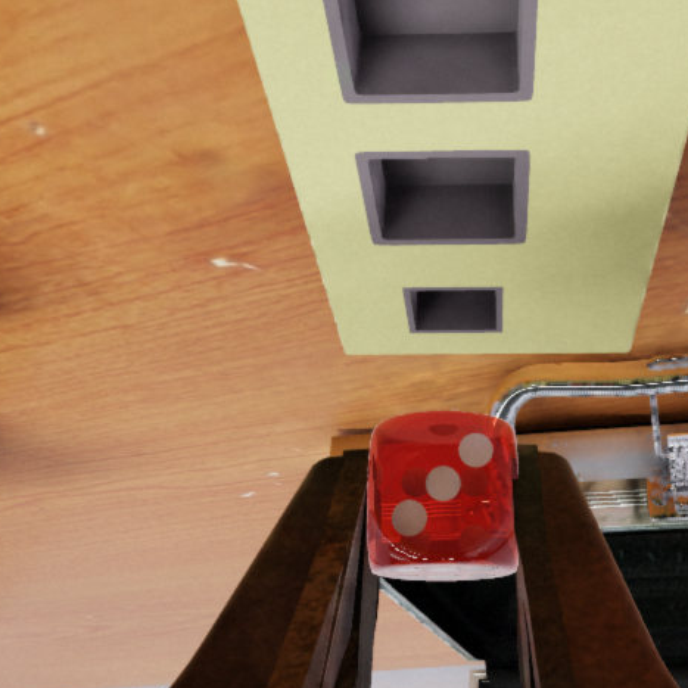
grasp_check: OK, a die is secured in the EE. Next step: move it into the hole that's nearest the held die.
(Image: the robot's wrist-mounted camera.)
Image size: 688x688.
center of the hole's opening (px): [445, 201]
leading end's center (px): [443, 427]
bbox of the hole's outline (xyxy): [366, 157, 518, 239]
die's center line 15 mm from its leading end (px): [444, 565]
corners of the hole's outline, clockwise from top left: [366, 159], [518, 157], [515, 238], [382, 239]
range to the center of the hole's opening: 12.9 cm
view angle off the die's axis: 75°
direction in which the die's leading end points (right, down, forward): [-0.01, -0.90, 0.43]

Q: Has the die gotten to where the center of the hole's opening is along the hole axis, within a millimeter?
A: no
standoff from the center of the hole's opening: 32.8 mm
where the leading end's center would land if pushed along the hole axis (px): [448, 192]
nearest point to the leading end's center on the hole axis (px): [441, 433]

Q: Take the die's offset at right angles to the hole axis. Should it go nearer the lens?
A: No

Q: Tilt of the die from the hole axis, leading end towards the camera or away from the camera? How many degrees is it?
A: towards, 7°

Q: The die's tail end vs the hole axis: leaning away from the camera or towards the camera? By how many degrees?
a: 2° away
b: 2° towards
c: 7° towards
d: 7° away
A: d
